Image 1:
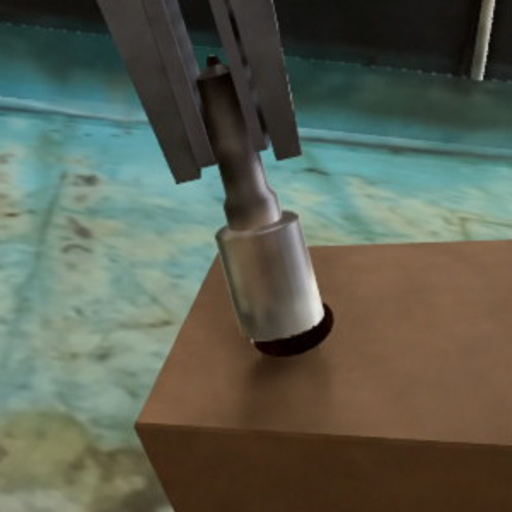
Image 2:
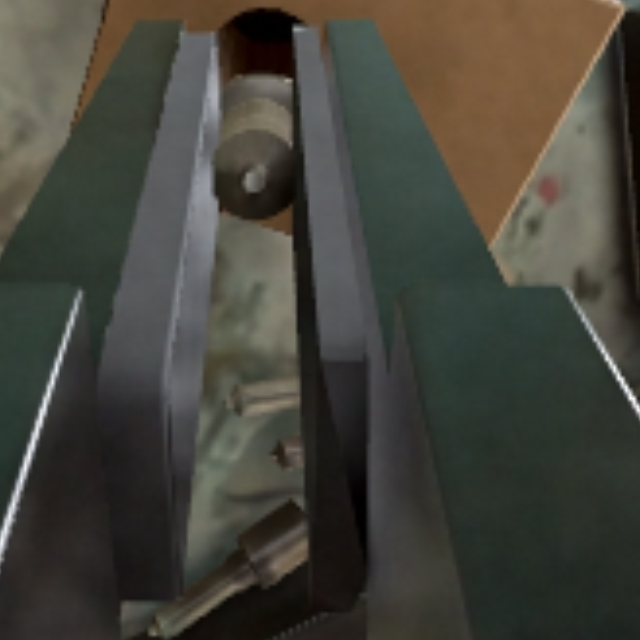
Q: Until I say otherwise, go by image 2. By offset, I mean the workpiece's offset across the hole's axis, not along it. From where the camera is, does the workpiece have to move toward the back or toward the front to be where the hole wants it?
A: front
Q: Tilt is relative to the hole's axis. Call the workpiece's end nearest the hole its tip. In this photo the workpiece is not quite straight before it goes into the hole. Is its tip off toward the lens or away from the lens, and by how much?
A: Away from the lens, 21°
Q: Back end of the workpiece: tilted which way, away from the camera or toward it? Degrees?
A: Toward the camera, 21°
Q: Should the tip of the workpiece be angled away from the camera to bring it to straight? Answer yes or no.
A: no
